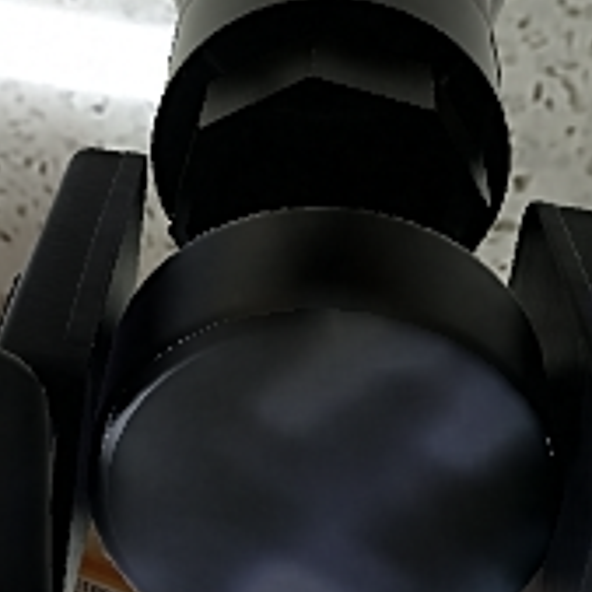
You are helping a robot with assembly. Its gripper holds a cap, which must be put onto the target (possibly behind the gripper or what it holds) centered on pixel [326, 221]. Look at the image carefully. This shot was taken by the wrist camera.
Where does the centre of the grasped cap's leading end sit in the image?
[324, 383]
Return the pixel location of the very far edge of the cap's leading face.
[317, 543]
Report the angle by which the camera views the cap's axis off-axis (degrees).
40
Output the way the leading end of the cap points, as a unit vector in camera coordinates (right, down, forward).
[0.05, -0.44, 0.90]
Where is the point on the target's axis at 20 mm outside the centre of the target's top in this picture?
[320, 370]
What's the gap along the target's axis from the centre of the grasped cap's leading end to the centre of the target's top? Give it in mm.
15.9 mm
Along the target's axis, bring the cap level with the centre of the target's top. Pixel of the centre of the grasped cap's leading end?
[328, 264]
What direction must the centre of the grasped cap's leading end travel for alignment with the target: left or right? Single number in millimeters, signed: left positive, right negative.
0.3
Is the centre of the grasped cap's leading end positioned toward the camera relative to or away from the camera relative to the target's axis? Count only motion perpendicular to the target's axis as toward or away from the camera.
Away
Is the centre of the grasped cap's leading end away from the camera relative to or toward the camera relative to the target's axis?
Away
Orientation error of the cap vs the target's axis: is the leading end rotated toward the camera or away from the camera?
Toward
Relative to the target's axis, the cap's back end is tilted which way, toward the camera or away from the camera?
Away
